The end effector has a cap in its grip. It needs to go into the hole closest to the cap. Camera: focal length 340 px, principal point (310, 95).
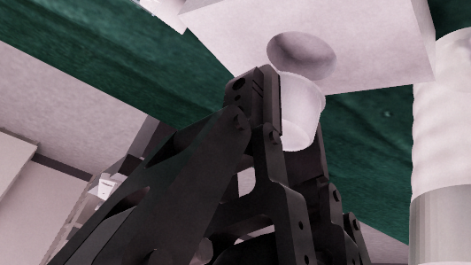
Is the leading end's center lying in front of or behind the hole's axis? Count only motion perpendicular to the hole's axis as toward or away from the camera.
behind
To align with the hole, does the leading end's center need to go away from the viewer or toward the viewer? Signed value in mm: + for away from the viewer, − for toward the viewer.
-5.7
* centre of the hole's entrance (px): (301, 58)
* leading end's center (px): (290, 95)
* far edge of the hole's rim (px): (295, 78)
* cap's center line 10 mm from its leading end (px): (284, 112)
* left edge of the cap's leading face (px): (255, 84)
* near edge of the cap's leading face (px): (296, 73)
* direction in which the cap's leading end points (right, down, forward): [0.21, -0.79, 0.58]
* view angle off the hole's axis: 50°
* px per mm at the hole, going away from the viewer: 1.3
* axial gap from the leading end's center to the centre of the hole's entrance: 19.3 mm
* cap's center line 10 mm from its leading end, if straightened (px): (285, 112)
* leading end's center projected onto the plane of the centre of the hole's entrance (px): (299, 64)
